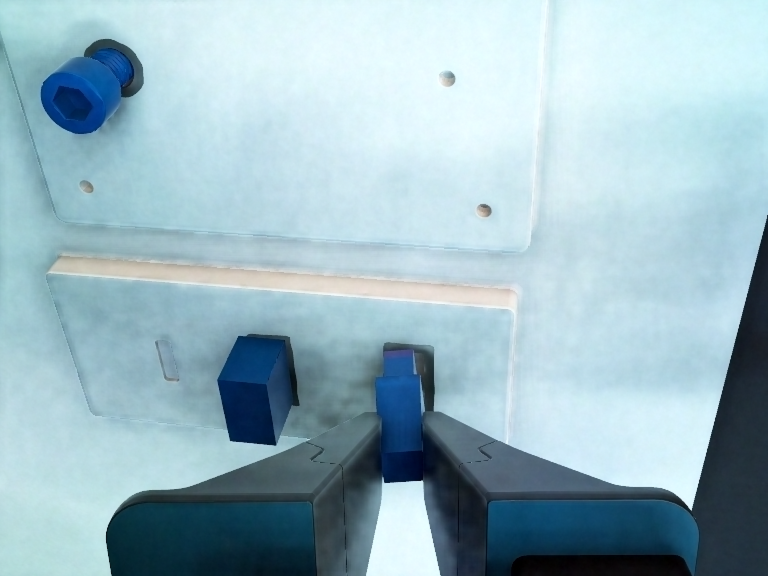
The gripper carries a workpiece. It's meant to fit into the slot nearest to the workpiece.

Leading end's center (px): (403, 379)
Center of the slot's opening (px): (409, 381)
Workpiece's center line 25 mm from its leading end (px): (403, 463)
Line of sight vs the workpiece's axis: 45°
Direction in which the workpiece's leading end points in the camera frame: [0.02, -0.63, 0.78]
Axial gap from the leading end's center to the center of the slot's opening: 10.2 mm
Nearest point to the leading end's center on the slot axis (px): (403, 410)
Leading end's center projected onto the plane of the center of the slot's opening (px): (409, 350)
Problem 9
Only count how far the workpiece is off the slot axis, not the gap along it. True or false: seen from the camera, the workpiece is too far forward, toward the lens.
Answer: True
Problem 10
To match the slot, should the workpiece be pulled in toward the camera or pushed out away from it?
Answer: Pushed out
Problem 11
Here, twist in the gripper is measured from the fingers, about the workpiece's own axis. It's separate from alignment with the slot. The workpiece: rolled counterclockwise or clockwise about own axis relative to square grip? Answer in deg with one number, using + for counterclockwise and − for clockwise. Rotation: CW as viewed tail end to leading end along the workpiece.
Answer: 6
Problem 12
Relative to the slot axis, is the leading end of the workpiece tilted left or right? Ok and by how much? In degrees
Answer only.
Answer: Left, 9°
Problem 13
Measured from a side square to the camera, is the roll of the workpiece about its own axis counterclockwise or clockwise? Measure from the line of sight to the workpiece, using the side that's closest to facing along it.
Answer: Counterclockwise
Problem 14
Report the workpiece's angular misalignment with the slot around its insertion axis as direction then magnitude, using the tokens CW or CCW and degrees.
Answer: CCW 4
